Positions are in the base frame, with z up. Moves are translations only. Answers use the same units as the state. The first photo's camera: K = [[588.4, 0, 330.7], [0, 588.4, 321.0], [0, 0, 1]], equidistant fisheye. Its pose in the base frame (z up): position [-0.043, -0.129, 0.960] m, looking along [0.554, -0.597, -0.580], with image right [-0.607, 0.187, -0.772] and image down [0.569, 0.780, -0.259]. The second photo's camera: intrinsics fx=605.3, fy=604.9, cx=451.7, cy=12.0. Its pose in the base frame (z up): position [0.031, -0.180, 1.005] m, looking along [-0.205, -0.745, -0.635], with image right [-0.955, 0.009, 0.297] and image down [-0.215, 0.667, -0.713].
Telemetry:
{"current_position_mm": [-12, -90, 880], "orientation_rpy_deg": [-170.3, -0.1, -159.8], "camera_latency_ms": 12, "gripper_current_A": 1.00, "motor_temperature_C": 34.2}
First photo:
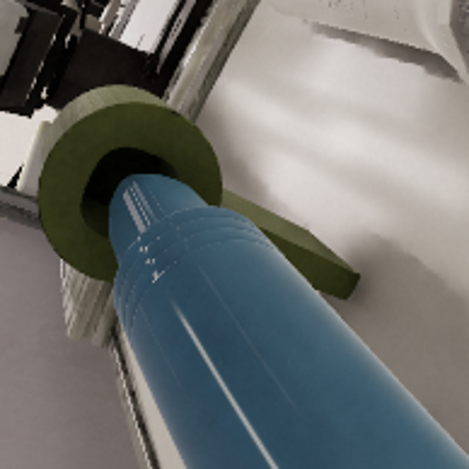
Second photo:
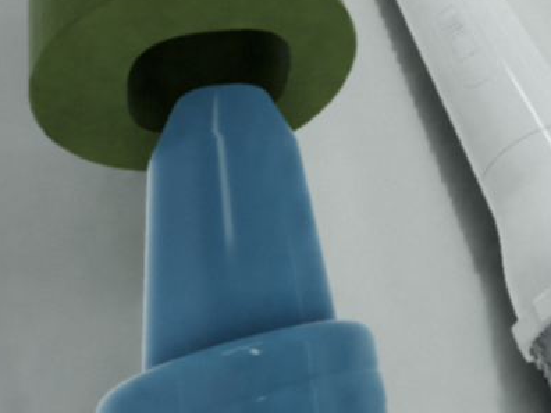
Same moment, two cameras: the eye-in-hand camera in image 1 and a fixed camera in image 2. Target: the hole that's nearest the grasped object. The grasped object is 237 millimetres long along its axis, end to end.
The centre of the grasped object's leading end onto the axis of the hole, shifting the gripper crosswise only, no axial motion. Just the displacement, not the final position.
[1, 0, 3]
